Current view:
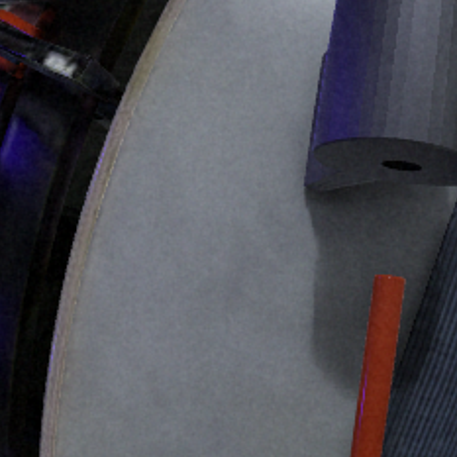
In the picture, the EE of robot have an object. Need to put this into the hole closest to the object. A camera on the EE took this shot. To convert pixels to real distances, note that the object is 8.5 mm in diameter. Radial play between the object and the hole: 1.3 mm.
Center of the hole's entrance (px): [401, 165]
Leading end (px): [389, 277]
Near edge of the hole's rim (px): [402, 161]
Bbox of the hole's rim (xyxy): [381, 160, 422, 170]
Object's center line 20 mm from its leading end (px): [379, 351]
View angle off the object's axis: 83°
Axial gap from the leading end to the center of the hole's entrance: 31.4 mm
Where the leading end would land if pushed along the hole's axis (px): [403, 164]
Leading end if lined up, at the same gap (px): [388, 277]
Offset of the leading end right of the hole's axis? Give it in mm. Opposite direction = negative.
0.4
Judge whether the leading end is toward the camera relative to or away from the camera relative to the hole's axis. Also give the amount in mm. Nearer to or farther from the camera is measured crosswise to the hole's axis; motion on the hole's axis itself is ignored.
Can't tell exactly from this view: probably between 10.0 mm toward and 0.0 mm. A closer look or another angle would help.
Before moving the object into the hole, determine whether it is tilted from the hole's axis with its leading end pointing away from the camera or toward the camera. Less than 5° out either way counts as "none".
Away
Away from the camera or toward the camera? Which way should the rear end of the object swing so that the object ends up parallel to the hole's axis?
Away
